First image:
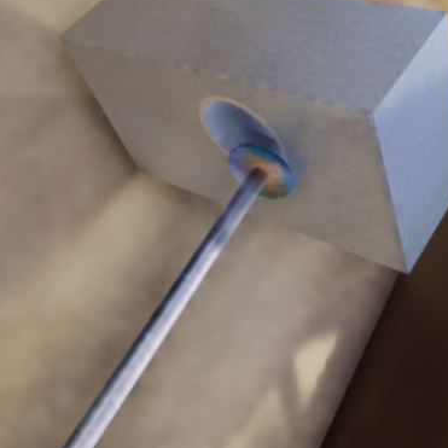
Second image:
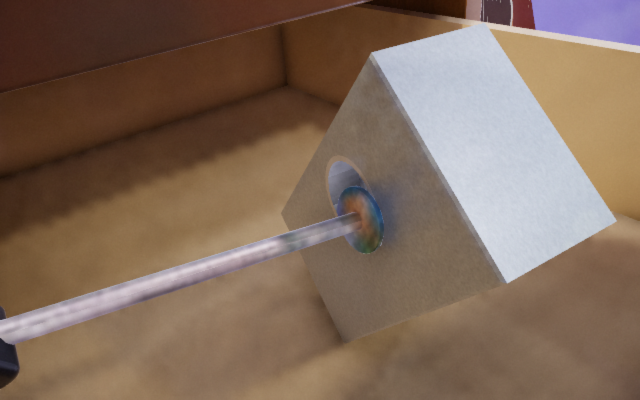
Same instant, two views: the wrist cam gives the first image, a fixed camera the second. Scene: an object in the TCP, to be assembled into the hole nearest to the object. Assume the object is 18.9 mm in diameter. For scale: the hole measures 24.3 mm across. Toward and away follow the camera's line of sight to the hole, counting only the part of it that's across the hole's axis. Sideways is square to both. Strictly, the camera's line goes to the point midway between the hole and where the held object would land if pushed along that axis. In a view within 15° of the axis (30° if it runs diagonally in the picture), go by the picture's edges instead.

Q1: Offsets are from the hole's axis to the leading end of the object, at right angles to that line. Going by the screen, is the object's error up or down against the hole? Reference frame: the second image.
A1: The error is down on the screen.
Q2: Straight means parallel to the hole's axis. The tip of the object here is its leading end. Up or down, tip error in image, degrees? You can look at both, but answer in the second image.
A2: Down 4.4°
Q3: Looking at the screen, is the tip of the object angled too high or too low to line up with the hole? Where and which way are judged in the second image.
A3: Too low
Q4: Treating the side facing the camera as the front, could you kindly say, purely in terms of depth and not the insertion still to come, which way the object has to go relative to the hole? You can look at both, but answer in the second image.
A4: Toward the back
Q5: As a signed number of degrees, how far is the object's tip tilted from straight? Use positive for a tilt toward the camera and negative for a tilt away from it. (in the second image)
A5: -7.4°
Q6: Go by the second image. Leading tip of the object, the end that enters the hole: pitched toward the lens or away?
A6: Away
